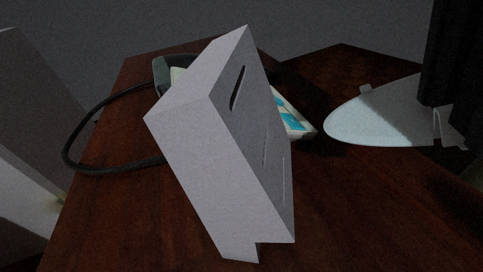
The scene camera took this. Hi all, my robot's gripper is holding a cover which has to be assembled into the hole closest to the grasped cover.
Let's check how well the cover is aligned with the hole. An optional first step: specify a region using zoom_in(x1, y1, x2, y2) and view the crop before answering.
zoom_in(233, 20, 483, 270)
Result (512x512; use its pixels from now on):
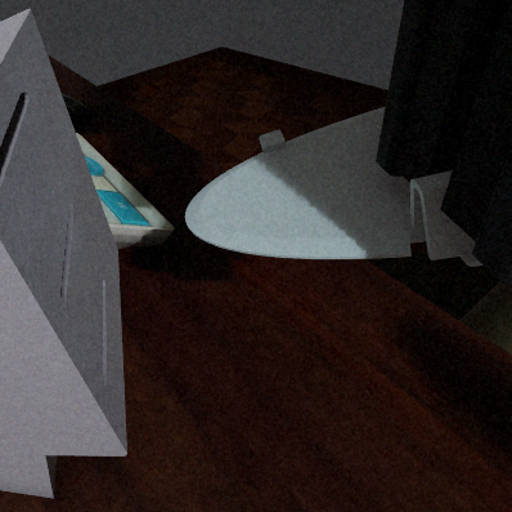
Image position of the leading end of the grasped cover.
[185, 218]
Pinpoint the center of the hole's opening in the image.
[67, 247]
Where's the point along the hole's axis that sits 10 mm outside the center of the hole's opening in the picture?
[116, 237]
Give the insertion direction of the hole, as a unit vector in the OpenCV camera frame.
[-0.90, 0.20, 0.38]
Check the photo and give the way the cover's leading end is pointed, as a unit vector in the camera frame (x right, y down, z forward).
[-0.81, 0.22, 0.54]
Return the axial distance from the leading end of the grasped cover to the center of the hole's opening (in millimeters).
23 mm
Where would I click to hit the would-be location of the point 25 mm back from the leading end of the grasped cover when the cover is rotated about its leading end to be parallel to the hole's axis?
[343, 185]
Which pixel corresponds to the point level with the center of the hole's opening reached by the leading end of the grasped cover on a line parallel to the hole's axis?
[72, 241]
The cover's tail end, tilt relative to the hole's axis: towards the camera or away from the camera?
Towards
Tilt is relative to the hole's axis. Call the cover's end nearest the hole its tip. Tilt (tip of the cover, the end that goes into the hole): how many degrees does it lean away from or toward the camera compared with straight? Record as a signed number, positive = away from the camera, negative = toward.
10°
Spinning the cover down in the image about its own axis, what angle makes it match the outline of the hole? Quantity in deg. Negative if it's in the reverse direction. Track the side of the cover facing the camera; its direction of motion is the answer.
6
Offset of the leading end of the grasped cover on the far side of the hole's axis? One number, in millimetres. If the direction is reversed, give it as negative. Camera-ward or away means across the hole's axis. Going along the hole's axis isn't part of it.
4
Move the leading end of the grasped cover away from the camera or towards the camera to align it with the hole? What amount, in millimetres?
Towards, 4 mm
